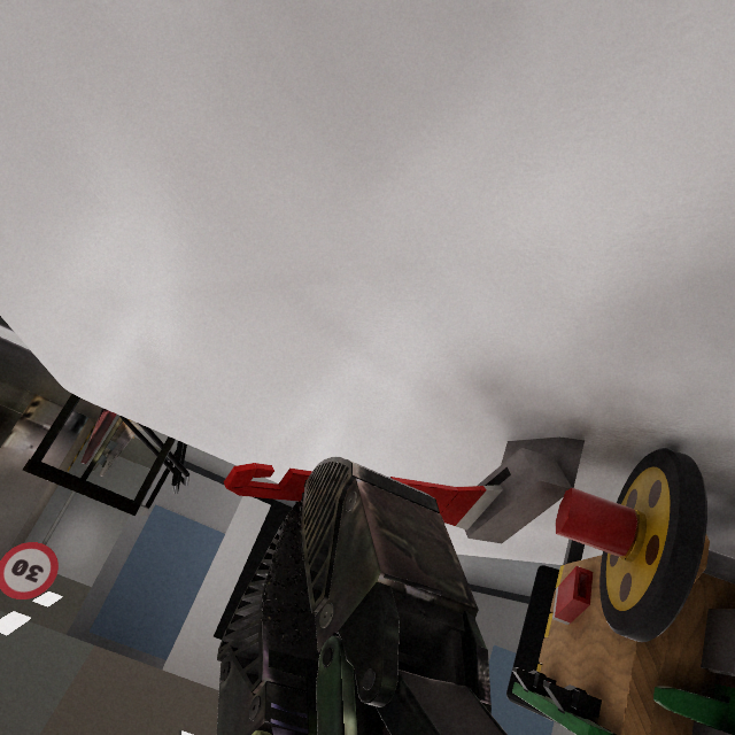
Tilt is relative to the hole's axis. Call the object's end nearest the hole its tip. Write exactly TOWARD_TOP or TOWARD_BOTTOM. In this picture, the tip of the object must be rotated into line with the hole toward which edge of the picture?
TOWARD_BOTTOM

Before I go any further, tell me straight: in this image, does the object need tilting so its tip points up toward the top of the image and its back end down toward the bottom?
No

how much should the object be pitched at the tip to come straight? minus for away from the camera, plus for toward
+7.7°

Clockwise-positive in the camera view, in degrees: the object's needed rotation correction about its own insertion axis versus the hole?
10.8°

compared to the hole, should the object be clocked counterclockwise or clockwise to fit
clockwise

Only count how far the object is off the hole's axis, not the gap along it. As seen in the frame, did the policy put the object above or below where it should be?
Below

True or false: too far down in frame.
True

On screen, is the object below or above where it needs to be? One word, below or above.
below
